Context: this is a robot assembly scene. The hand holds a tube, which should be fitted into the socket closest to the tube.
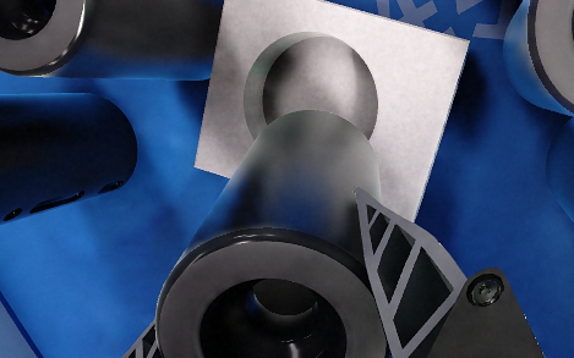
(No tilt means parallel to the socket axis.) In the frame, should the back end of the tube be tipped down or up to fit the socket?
up
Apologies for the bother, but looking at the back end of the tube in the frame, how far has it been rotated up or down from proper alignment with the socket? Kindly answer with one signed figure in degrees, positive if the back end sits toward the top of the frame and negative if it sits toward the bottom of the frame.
-13°
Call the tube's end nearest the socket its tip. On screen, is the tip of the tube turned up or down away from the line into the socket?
up
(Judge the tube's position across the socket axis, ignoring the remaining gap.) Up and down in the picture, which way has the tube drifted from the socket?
Down
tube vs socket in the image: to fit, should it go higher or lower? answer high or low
high
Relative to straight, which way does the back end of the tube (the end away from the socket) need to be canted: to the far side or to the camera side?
Far side
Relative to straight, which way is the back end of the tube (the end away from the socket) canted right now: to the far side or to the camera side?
Camera side
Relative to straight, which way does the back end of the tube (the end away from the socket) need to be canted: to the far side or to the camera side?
Far side
